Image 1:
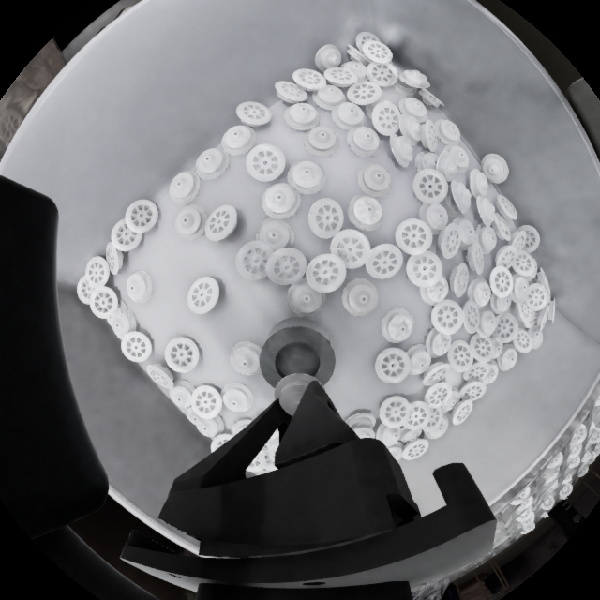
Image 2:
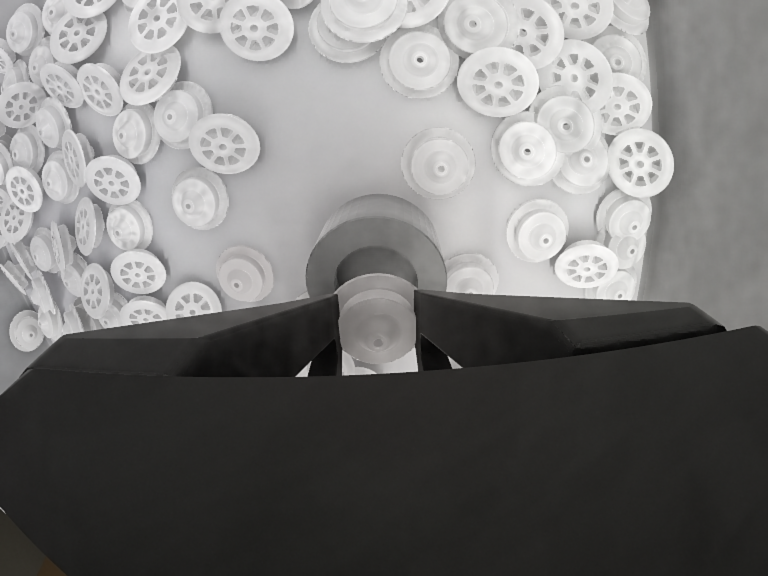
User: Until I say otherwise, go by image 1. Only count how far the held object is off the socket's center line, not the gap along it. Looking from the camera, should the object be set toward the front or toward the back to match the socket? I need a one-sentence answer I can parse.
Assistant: It should be set toward the front.

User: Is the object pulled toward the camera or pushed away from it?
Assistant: pushed

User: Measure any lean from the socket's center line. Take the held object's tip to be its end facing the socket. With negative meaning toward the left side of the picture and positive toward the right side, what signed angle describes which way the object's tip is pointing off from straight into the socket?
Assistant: +3°

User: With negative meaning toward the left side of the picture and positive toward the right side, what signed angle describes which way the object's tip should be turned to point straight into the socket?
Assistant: -3°

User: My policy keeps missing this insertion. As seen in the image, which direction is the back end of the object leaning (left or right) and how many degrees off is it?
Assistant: Left, 3 degrees

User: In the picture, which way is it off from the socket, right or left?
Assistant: right

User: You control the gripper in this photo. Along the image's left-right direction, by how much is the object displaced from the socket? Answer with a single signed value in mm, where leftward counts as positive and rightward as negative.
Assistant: -1 mm
